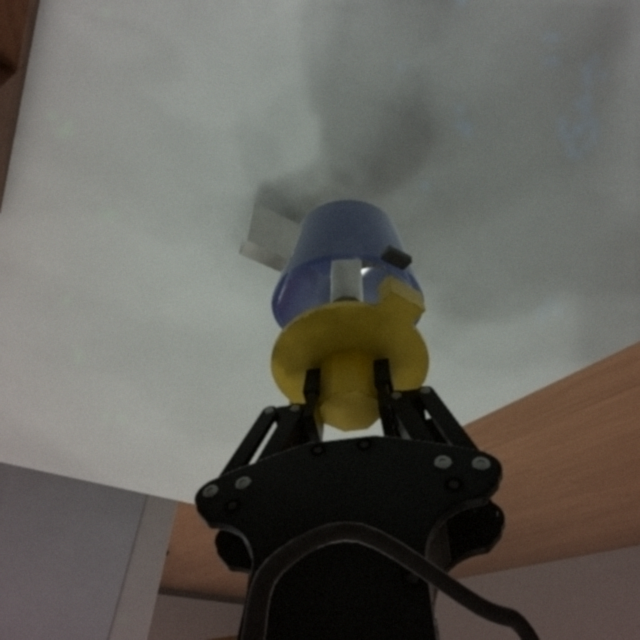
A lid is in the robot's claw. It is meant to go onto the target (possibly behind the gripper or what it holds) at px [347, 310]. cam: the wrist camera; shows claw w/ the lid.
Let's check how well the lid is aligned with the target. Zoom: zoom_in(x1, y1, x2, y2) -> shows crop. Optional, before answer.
zoom_in(220, 210, 510, 500)
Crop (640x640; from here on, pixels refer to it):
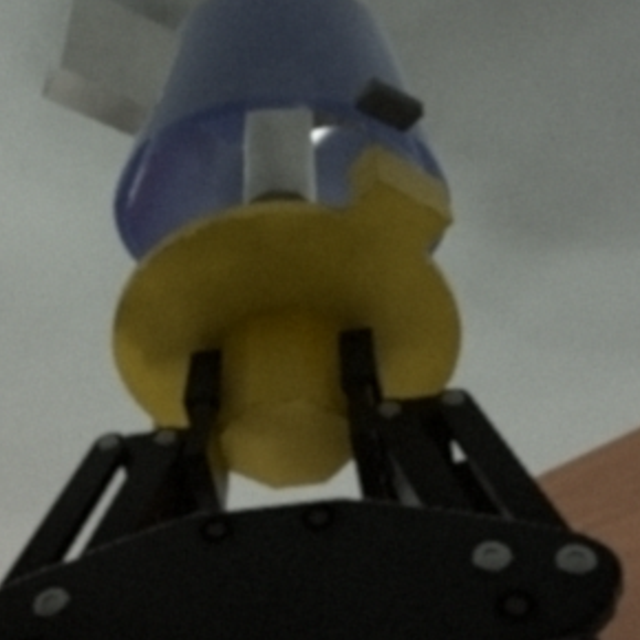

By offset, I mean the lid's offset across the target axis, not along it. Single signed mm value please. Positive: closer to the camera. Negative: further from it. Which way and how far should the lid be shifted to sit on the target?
16

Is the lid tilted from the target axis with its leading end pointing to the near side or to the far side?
Far side

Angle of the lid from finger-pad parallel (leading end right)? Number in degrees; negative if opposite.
0

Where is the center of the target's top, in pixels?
[281, 222]

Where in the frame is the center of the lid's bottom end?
[284, 309]

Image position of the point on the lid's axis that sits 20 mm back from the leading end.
[286, 380]

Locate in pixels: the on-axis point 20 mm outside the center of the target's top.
[281, 302]

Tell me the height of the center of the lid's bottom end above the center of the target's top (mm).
11 mm

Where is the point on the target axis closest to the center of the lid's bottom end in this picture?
[281, 263]

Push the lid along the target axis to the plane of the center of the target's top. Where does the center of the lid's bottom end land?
[283, 269]
